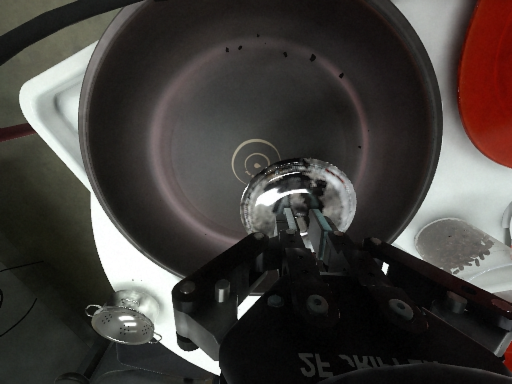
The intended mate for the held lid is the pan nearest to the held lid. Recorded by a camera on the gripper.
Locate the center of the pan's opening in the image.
[256, 189]
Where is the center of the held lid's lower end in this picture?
[296, 211]
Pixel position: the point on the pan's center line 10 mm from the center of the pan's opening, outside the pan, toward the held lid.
[255, 195]
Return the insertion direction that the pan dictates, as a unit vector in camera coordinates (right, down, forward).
[0.03, -0.49, 0.87]
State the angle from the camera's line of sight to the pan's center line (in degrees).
28.8
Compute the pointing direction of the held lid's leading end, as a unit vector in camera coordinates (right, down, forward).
[0.03, -0.47, 0.88]
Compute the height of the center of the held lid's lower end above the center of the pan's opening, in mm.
20.5
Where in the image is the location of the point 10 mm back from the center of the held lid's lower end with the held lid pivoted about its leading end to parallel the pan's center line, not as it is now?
[298, 218]
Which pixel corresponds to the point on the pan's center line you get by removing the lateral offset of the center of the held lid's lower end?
[255, 201]
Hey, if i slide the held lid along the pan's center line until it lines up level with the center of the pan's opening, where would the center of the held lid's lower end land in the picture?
[293, 199]
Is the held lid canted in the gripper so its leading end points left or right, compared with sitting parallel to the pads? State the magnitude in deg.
0.2° left
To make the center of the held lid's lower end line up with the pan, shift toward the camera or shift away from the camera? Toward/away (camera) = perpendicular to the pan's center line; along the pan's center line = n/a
Toward
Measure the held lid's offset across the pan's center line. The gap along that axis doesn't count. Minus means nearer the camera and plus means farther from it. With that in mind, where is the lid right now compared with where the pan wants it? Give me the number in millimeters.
+13.7 mm
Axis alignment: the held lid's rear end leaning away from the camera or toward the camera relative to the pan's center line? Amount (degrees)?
1.0° toward
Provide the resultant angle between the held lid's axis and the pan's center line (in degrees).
1.0
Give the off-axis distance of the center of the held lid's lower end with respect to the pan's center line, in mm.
36.4
